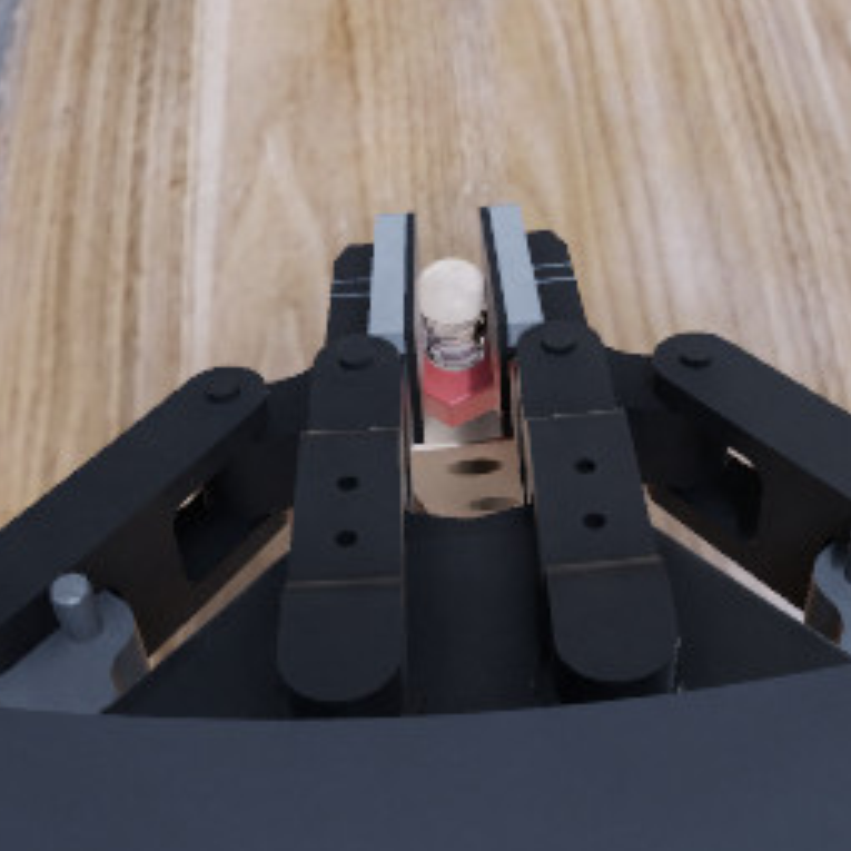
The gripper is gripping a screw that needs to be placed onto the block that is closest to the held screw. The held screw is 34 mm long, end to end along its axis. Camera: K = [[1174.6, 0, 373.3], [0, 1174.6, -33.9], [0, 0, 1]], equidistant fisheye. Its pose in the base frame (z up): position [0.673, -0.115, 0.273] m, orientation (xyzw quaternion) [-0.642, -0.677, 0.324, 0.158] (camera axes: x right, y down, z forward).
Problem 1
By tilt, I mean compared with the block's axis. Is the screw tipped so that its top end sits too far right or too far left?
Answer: right
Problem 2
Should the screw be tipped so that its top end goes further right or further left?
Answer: left
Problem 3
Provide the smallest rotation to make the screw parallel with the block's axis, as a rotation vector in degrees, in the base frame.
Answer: [7, 2, 0]
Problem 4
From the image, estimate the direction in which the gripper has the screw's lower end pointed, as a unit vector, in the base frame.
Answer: [0.03, -0.12, -0.99]
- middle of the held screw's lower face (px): (456, 366)
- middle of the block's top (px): (457, 371)
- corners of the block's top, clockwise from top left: (377, 311), (528, 291), (543, 435), (383, 453)
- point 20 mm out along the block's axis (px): (442, 332)
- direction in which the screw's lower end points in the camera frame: [0.08, 0.67, 0.74]
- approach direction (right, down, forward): [0.20, 0.64, 0.74]
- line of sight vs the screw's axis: 22°
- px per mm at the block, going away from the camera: 4.8
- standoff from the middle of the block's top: 4.0 mm
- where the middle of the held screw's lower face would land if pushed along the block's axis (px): (459, 373)
